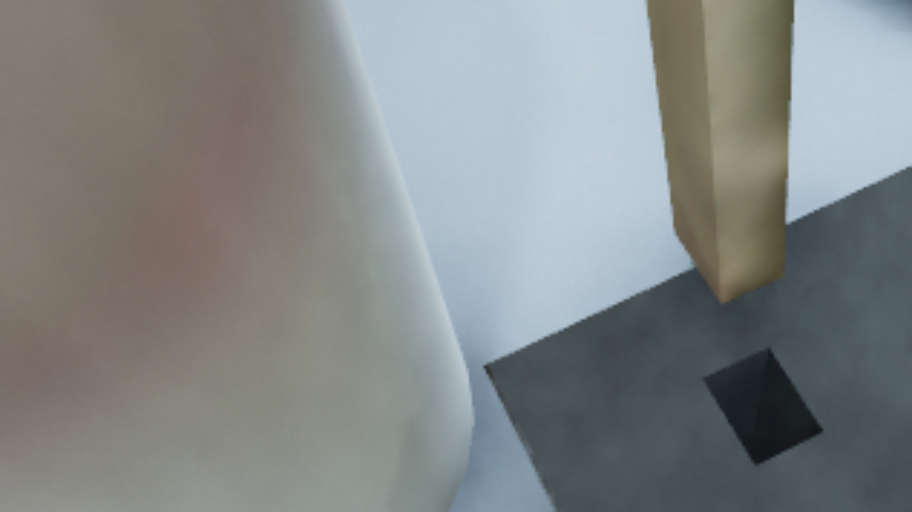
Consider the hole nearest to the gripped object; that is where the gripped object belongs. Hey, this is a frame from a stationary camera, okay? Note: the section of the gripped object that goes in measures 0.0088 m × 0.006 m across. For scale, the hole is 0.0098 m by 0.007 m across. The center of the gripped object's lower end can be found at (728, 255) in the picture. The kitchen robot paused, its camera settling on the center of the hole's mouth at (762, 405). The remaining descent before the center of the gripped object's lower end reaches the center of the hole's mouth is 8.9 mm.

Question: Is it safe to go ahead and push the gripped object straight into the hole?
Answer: Not yet. Tilt the gripped object's top 5° right and 7° toward the camera, pivoting on its lower end. Move the gripped object 4.8 mm right and 9.8 mm toward the camera. Then slide it straight in.
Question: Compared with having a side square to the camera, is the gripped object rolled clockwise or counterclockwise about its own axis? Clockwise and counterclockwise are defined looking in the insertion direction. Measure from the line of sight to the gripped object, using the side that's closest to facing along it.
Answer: Counterclockwise
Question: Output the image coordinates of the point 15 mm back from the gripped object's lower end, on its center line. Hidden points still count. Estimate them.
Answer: (723, 129)
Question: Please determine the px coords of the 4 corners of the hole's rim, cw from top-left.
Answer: (702, 378), (768, 345), (823, 431), (756, 468)
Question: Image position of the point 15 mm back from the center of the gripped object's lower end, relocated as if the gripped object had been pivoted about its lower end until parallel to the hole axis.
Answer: (737, 149)
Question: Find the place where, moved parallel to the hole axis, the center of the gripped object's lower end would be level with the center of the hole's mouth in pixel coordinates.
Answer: (724, 303)
